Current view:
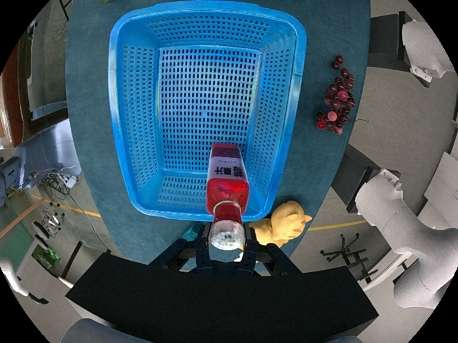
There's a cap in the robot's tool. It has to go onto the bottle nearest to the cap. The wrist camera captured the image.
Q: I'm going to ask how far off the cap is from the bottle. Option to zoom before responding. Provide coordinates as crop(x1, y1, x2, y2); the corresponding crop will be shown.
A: crop(170, 170, 270, 270)
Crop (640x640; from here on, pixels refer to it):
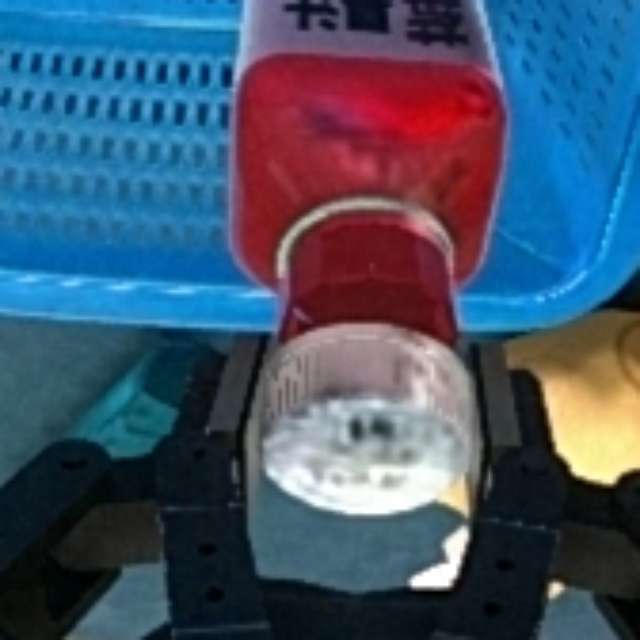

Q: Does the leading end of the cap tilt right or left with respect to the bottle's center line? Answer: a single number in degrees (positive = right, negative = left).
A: 3.8

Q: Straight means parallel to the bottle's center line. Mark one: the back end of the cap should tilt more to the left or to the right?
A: right

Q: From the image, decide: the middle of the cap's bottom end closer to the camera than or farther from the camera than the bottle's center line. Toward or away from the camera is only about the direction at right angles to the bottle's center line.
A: Farther

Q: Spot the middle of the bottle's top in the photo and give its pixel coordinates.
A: (369, 336)

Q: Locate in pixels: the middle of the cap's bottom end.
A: (366, 391)

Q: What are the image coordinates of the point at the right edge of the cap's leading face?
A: (470, 391)

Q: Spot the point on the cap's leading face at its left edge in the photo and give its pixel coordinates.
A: (263, 389)

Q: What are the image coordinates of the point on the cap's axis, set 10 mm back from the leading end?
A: (364, 432)

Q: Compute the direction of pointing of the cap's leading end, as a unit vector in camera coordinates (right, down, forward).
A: [0.03, -0.53, 0.85]

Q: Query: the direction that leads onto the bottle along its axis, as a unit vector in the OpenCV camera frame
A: [-0.04, -0.52, 0.86]

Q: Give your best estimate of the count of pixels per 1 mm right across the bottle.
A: 5.4

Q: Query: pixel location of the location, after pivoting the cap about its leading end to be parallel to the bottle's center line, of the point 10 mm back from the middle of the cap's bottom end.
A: (368, 432)
